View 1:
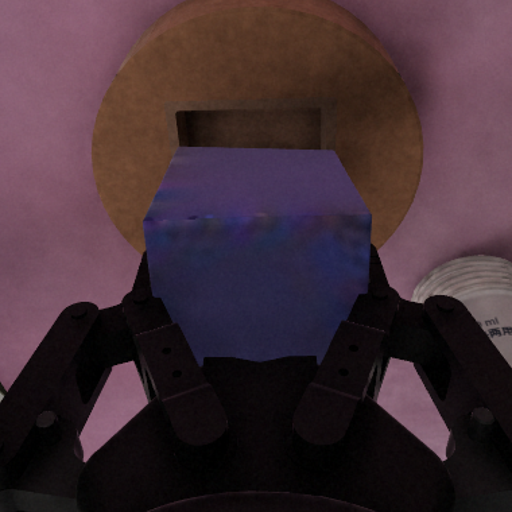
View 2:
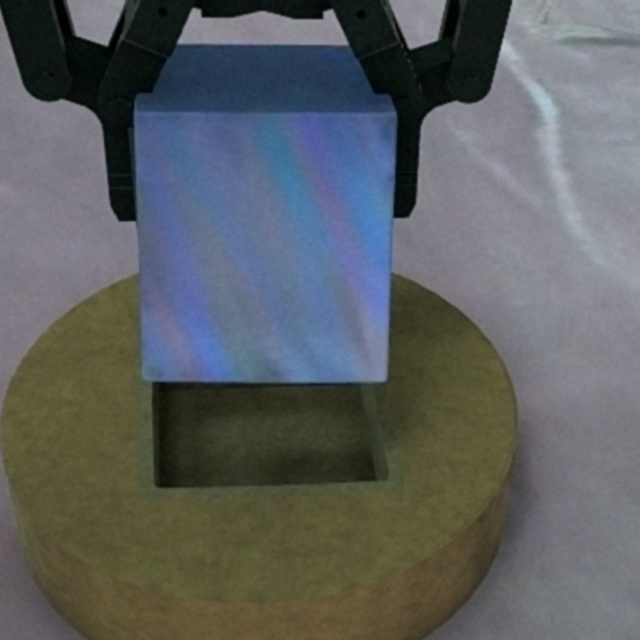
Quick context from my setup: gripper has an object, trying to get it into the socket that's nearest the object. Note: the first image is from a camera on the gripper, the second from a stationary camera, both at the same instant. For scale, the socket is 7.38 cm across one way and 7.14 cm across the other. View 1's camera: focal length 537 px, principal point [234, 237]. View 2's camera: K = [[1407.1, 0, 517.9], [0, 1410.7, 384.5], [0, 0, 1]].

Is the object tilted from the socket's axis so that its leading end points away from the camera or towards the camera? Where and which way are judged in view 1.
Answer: Away
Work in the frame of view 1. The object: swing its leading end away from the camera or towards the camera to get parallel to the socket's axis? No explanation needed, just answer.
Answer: Towards
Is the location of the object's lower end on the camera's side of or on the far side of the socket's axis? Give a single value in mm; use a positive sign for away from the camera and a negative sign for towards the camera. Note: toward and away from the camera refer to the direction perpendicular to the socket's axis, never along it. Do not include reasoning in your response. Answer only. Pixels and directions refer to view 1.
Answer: 4.0
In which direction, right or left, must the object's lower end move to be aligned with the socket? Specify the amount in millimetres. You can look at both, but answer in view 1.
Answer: 0.6 mm left
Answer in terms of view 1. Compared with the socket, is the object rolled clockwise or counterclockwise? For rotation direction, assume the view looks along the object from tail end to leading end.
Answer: Clockwise
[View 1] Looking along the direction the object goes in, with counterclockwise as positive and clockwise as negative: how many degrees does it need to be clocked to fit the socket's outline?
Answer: 3°
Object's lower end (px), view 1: [256, 226]
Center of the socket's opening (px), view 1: [255, 178]
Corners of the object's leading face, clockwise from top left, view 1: [176, 145], [340, 149], [327, 298], [181, 294]
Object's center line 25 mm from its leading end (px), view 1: [256, 249]
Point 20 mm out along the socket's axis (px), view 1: [255, 201]
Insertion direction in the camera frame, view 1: [0.03, -0.62, 0.79]
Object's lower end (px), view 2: [265, 328]
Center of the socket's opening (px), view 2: [266, 402]
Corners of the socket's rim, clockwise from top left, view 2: [153, 330], [367, 323], [388, 480], [147, 493]
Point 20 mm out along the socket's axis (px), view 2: [264, 354]
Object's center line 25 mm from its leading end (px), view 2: [263, 251]
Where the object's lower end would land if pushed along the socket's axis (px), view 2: [268, 410]
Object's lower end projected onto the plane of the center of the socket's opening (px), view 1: [256, 185]
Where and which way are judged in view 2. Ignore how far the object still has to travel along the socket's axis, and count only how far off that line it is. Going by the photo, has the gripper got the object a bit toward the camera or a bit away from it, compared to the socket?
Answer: A bit toward the camera, 4.0 mm.
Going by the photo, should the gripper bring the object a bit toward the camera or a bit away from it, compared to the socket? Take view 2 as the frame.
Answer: A bit away from the camera, 4.0 mm.
